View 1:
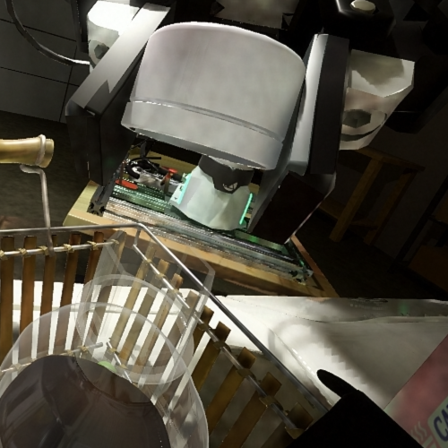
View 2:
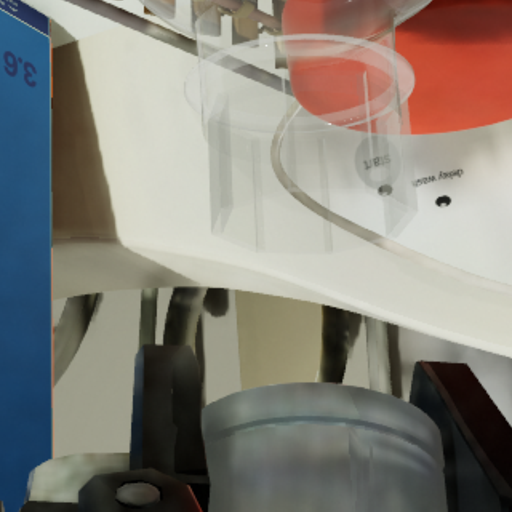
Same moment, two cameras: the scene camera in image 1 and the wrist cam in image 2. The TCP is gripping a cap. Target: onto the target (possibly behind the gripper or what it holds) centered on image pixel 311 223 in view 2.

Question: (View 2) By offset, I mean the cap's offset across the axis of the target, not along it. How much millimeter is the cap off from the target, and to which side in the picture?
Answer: 1.7 mm to the left

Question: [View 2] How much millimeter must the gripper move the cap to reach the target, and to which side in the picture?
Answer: 1.7 mm to the right

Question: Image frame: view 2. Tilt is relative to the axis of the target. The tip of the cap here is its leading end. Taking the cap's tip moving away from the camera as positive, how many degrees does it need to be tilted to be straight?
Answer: -15.2°

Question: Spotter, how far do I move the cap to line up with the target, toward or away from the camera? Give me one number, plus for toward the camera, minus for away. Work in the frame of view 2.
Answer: +2.6 mm
